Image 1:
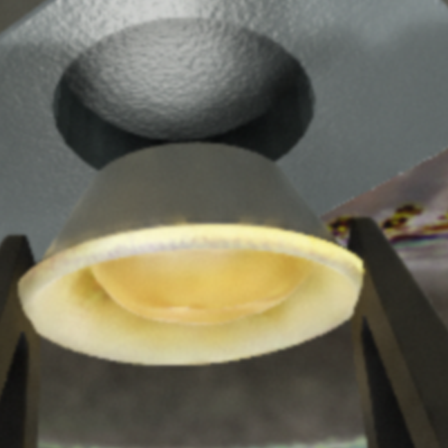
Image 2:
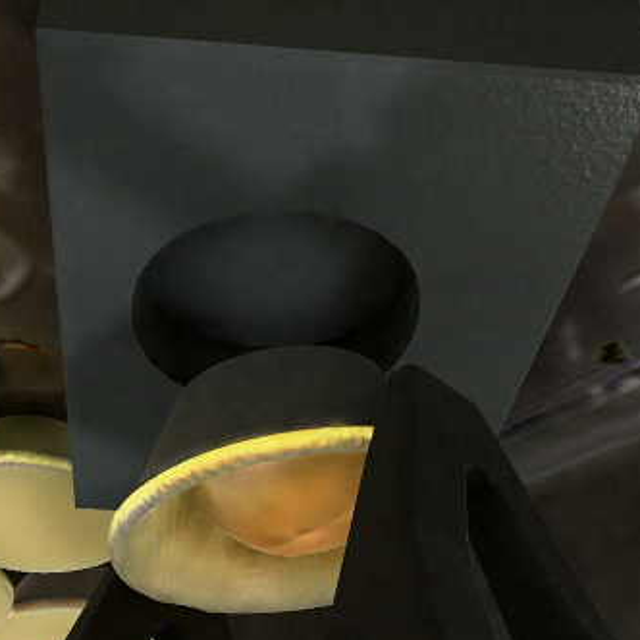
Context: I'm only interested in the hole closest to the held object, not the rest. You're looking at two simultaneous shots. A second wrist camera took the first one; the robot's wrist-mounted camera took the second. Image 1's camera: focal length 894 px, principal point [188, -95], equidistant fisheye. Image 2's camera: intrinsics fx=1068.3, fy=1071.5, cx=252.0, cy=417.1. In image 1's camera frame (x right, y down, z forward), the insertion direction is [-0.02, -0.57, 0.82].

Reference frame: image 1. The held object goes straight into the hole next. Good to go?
Not yet. Swing the held object's tail end 9.1° toward the camera, pivoting on its leading end. Shift the held object 0.6 mm left. Then slide it straight in.
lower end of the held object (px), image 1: [188, 188]
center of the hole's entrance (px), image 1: [183, 114]
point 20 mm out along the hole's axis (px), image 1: [185, 204]
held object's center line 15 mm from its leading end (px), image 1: [191, 271]
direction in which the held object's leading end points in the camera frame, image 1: [-0.03, -0.69, 0.72]
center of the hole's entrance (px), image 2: [277, 319]
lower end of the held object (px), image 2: [280, 403]
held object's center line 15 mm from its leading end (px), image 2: [295, 493]
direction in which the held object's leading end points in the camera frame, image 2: [-0.12, -0.86, 0.50]
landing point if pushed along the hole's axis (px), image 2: [278, 316]
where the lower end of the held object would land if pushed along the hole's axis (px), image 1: [187, 113]

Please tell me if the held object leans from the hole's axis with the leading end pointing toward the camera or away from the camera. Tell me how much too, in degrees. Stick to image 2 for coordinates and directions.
6.0° toward

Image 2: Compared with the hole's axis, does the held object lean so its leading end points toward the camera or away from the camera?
toward
